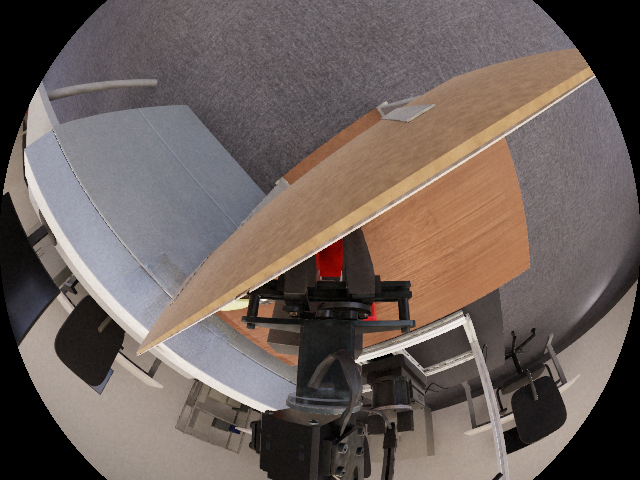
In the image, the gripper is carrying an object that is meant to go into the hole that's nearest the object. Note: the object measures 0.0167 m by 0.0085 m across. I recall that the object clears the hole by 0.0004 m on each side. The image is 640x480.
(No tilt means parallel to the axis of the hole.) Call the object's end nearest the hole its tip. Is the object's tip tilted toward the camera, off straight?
Yes.
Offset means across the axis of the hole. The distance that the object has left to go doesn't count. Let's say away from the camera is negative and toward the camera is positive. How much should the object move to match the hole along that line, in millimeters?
-4.2 mm
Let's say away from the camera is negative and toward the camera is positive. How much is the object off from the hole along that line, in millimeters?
+4.2 mm
